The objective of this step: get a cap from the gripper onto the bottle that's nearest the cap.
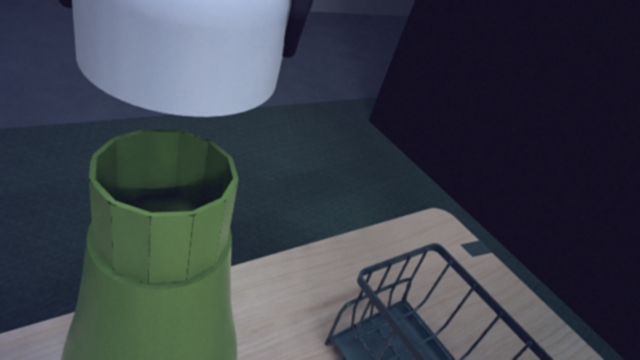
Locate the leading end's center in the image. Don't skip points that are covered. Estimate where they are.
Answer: [183, 64]
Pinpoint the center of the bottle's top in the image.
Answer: [167, 168]
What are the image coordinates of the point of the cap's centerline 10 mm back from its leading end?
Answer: [186, 22]
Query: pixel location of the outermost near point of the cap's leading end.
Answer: [180, 116]
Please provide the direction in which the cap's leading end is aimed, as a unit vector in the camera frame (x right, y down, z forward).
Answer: [-0.25, 0.76, 0.61]
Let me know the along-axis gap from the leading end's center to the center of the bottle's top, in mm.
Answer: 30
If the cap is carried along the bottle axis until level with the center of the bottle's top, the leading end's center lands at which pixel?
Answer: [176, 165]
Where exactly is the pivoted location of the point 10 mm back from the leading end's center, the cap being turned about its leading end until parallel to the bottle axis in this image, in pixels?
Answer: [186, 21]
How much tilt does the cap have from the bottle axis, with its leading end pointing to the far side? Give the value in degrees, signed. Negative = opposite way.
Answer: 1.2
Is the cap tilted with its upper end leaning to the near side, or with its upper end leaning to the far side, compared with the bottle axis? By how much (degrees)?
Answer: 1.2° to the near side
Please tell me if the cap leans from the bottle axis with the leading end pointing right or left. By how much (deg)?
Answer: 0.1° right
